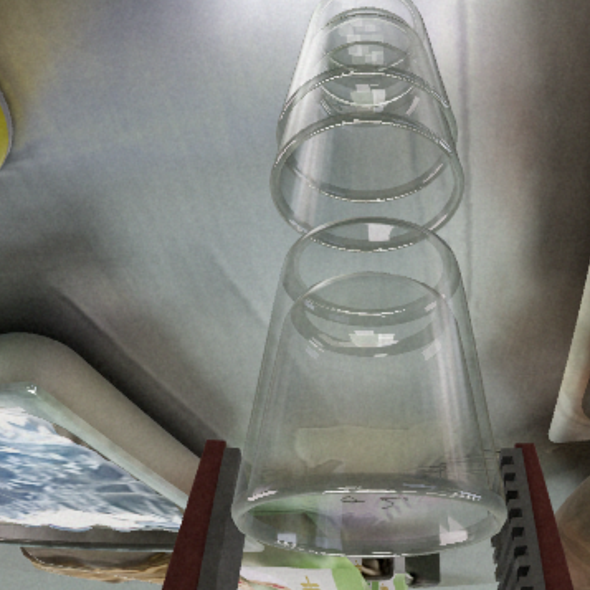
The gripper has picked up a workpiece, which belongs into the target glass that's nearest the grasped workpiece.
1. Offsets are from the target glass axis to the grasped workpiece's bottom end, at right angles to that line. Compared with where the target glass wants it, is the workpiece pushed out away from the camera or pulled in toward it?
Pulled in

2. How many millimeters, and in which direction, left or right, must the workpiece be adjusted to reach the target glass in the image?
0.8 mm, left

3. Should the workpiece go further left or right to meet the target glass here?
left
